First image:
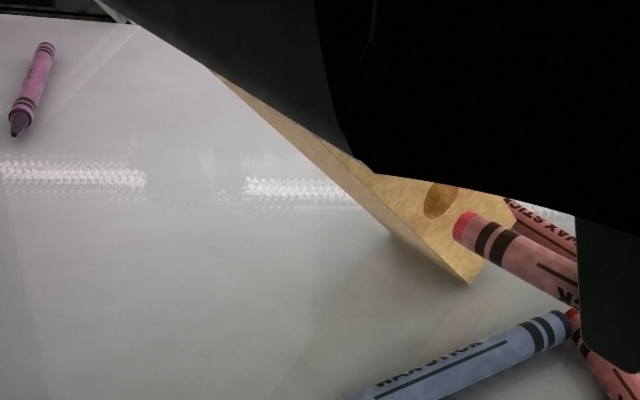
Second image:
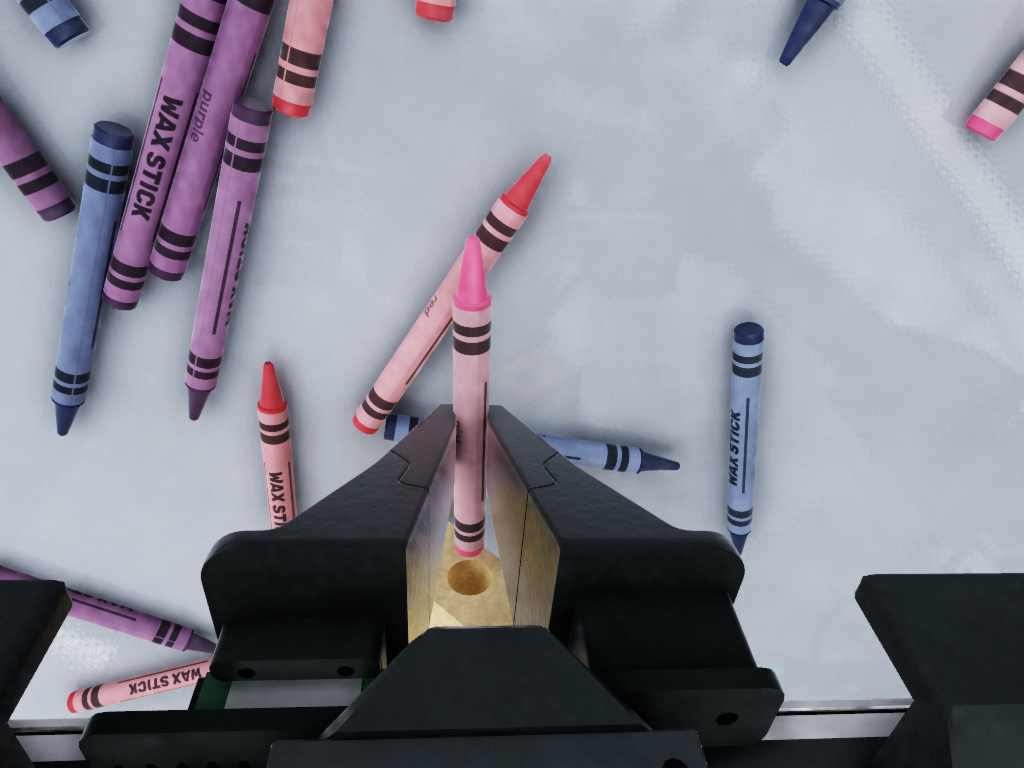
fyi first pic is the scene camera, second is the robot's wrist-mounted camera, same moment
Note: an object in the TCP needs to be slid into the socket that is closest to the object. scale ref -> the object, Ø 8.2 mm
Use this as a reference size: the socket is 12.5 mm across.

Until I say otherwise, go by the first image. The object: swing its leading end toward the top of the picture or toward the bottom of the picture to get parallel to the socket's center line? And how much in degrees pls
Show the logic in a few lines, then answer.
Leading end at (462, 225)
20 mm back along its center line: (538, 266)
If it were straight, that would be at (536, 270)
The difference has a component of 4.9 px toward the top of the picture
At about 4.78 px/mm, that's 4.9 / 4.78 = 1.0 mm
Its tail end leans asin(1.0 / 20) = 3° that way, so its leading end points toward the bottom of the picture
=> 3° up

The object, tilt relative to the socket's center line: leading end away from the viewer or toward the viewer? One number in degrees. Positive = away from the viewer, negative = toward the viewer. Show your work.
Leading end at (462, 225)
20 mm back along its center line: (538, 266)
If it were straight, that would be at (536, 270)
The difference has a component of 0.9 px toward the viewer
At about 1.68 px/mm, that's 0.9 / 1.68 = 0.5 mm
Its tail end leans asin(0.5 / 20) = 1° that way, so its leading end points away from the viewer
=> 1

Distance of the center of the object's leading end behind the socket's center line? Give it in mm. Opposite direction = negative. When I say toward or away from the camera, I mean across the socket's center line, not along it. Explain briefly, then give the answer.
The first image: leading end at (462, 225), socket at (442, 195)
The second image: leading end at (469, 547), socket at (469, 577)
Let g be the gap along the axis, d the offset away from the first image's camera, and s the offset downward in the first image
s ≈ 3.6 mm
In the first image it looks 7.5 mm out along the axis: 0.87 g + 0.5 d - 0.01 s = 7.5
In the second image it looks -0.3 mm across the axis (right is positive): -0.83 d + 0.56 s = -0.3
Solving: g = 7.1 mm, d = 2.8 mm
=> 2.8

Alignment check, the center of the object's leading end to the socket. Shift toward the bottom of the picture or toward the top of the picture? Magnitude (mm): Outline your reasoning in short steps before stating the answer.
Leading end at (462, 225), socket at (442, 195)
Gap along the axis ≈ 7.1 mm
Pushed straight in, it lands at (439, 211)
Its miss has a component of 15.3 px toward the bottom of the picture
Scale that way ≈ 4.26 px/mm
Offset = 15.3 / 4.26 = 3.6 mm
=> 3.6 mm up
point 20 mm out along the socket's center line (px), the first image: (513, 236)
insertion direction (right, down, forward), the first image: [-0.64, -0.45, 0.63]
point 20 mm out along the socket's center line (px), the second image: (471, 525)
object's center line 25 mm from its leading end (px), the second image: (470, 483)
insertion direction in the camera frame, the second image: [-0.05, 0.83, 0.55]
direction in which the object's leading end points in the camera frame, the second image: [-0.05, 0.80, 0.60]
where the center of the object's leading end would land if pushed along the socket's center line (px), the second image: (468, 564)
